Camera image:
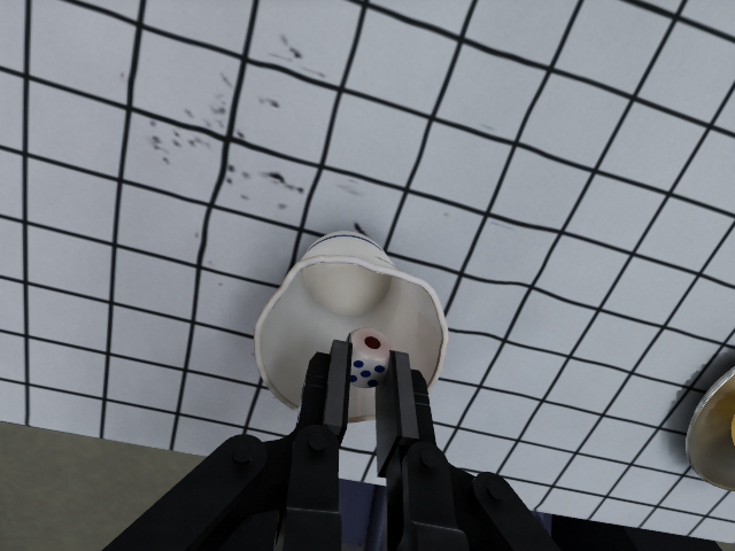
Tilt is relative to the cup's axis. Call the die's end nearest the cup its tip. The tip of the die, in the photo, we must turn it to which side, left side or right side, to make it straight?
left
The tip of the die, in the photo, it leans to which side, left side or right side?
right
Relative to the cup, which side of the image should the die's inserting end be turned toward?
Left
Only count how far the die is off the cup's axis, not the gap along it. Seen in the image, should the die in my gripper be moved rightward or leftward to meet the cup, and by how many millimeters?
Leftward, 4.2 mm
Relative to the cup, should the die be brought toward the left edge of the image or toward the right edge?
It should be brought toward the left edge.
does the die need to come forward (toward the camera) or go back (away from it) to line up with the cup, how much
back, 3.6 mm
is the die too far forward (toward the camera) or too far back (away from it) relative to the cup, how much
too far forward, 3.6 mm
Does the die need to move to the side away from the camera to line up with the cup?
Yes
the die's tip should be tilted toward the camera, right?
no
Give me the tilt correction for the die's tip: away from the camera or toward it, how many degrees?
Away from the camera, 10°
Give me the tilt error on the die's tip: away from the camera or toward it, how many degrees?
Toward the camera, 10°
